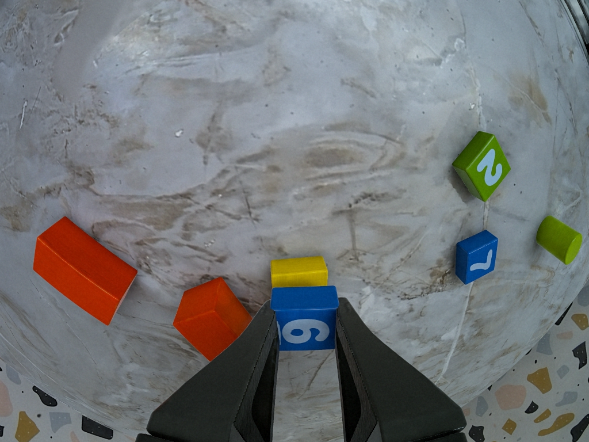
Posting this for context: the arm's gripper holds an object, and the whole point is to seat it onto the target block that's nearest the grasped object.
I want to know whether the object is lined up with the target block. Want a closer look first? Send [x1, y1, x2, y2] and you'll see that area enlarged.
[210, 220, 360, 370]
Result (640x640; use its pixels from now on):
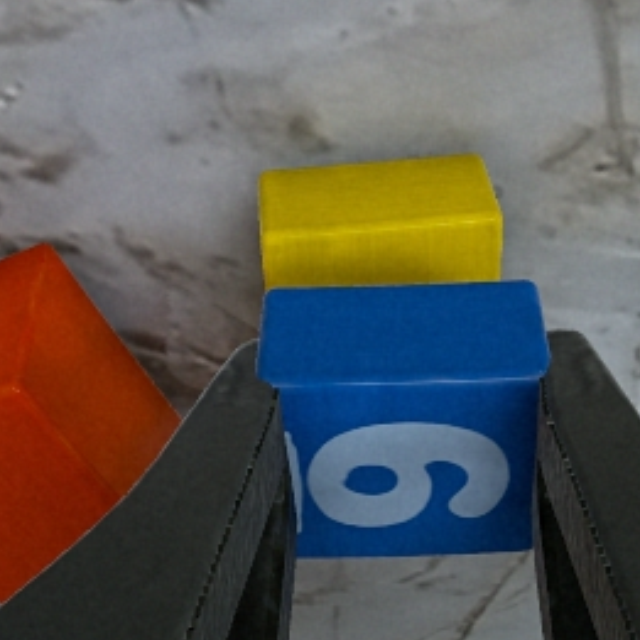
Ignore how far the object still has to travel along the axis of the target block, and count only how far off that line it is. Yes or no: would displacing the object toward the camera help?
No
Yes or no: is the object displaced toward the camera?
Yes
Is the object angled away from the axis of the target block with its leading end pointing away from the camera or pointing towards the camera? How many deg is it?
0 degrees
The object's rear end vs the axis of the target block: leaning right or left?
Left
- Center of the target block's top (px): [386, 320]
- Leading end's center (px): [402, 376]
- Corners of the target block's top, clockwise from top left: [260, 238], [505, 216], [497, 389], [279, 411]
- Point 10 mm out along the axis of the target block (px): [396, 375]
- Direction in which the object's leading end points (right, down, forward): [0.01, -0.44, 0.90]
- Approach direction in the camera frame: [-0.10, -0.41, 0.90]
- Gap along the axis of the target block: 16.5 mm
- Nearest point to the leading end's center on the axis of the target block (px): [403, 414]
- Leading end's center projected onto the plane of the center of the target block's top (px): [385, 283]
